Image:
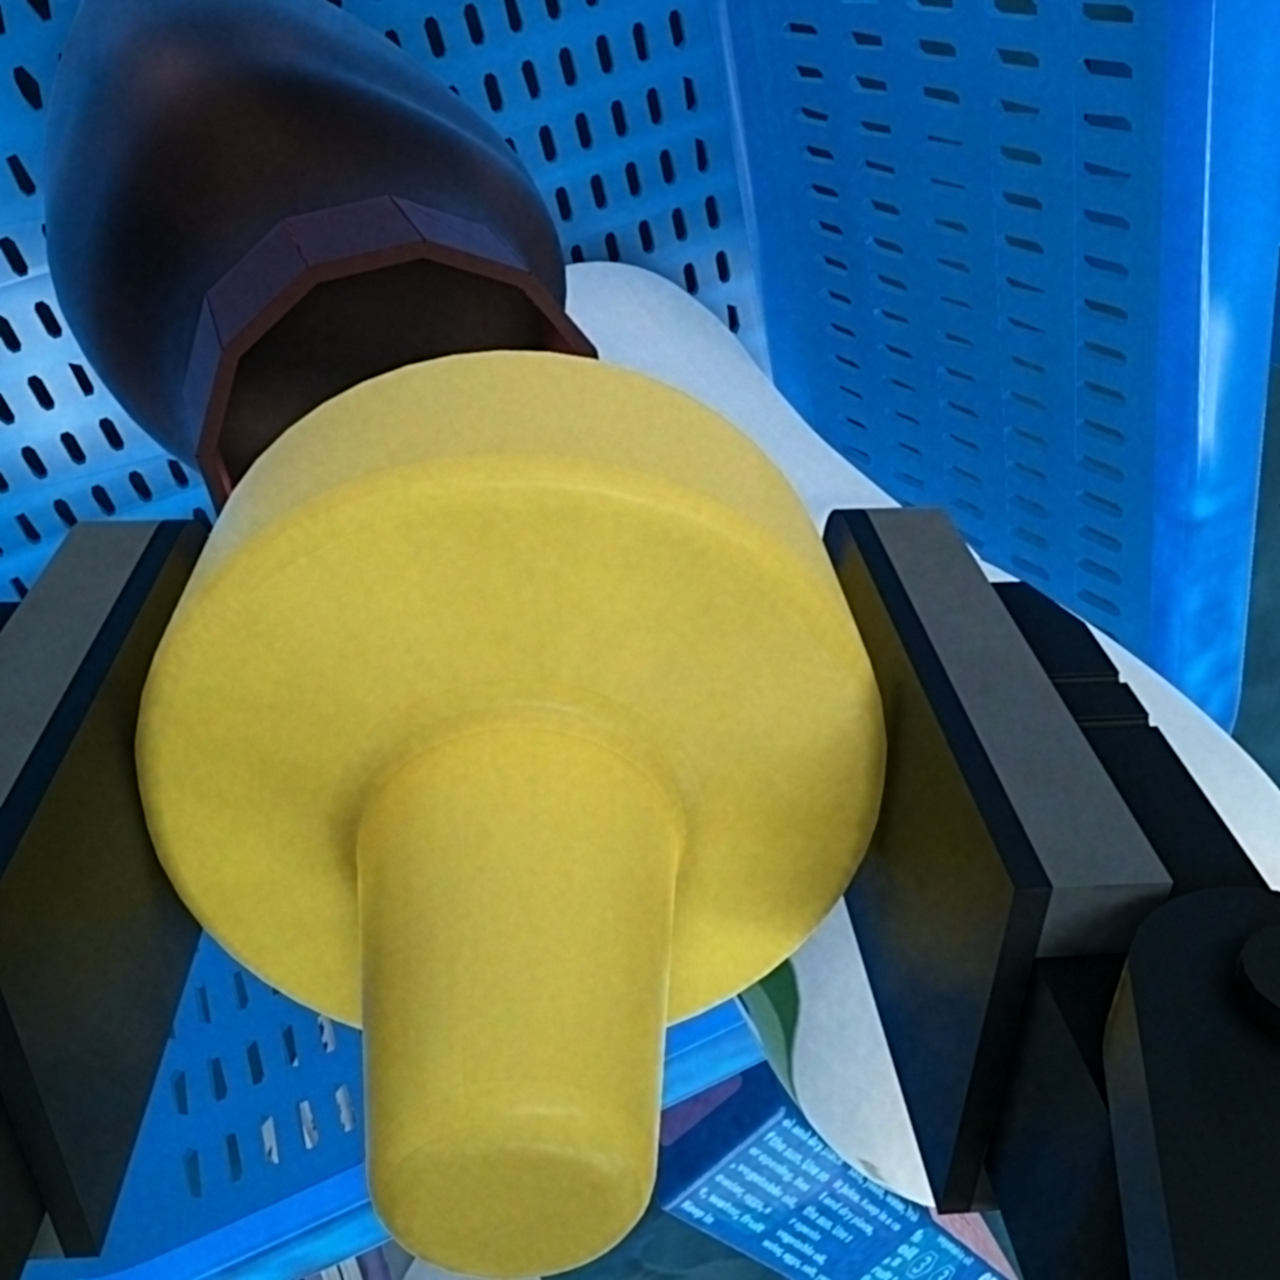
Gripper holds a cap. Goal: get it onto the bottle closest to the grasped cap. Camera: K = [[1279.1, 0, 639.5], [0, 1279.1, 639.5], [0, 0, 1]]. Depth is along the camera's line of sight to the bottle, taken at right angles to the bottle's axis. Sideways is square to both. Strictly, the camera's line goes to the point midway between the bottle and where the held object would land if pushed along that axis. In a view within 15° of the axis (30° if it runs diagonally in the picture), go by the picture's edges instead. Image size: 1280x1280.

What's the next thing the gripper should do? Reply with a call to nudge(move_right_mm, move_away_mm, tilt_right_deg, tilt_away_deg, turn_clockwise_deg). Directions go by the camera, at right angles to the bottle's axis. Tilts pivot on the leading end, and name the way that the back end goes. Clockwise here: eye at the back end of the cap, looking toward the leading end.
nudge(0.1, 0.0, 15, 7, 0)
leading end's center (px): (522, 652)
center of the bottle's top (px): (415, 450)
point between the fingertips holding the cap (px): (524, 680)
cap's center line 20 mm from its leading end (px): (518, 862)
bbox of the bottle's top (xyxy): [199, 240, 611, 625]
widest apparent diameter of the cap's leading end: 639 px
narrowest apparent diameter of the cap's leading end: 536 px
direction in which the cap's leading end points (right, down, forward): [-0.07, -0.54, 0.84]
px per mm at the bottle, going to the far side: 10.8
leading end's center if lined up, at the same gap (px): (523, 652)
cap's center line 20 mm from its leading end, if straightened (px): (629, 852)
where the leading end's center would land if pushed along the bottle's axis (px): (414, 450)
